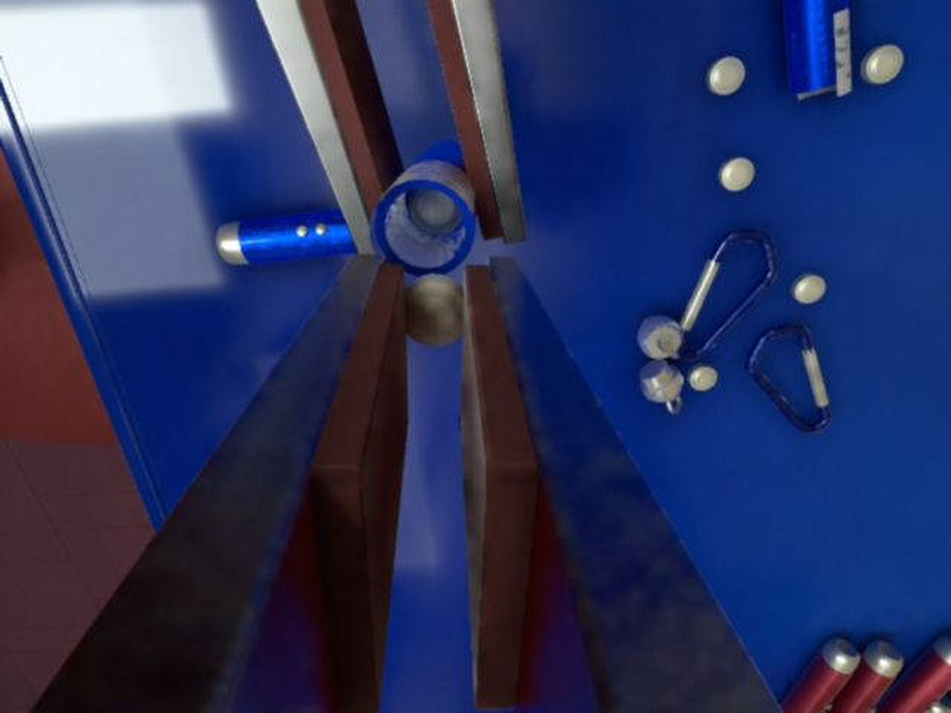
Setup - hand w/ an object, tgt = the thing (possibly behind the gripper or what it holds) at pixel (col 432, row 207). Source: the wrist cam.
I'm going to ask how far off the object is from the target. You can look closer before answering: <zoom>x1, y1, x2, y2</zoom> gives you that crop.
<zoom>280, 170, 530, 420</zoom>
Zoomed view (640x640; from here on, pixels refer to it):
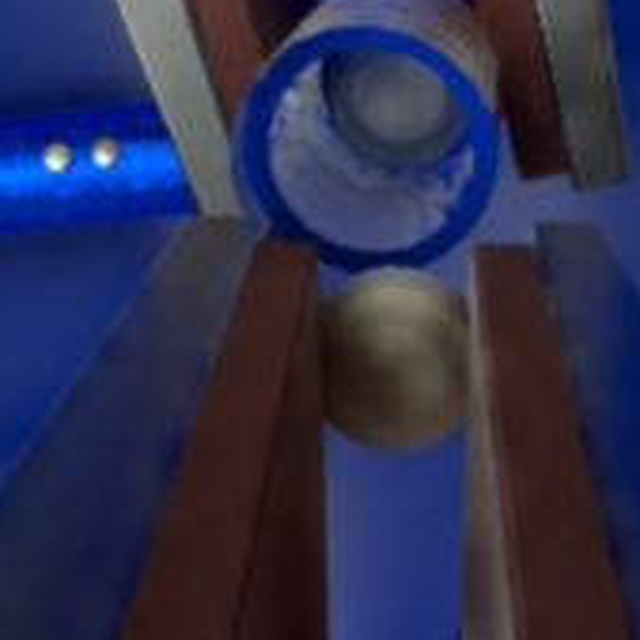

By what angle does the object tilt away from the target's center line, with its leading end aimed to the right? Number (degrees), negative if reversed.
-4

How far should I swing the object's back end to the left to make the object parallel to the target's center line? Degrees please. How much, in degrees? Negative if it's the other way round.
4

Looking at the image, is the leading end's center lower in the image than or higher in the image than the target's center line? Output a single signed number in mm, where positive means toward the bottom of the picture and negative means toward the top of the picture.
9.4

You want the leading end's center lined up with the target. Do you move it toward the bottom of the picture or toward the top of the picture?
Up

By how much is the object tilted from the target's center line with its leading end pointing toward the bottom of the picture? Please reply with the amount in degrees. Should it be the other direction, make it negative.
0

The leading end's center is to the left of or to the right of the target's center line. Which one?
Right

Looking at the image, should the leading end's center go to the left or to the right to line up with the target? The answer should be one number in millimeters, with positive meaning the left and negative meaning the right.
1.9

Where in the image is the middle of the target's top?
(389, 97)

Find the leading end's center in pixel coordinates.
(395, 348)

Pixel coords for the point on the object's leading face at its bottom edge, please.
(398, 429)

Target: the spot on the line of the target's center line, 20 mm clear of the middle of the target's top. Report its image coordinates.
(343, 180)

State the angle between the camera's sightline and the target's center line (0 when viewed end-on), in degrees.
13 deg

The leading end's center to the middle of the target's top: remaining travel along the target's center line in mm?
Unclear when looking along the axis: about 9 to 20 mm. A look from the side would help.

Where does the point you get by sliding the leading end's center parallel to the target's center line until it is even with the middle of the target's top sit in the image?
(424, 251)

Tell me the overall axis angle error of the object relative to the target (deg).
4 deg
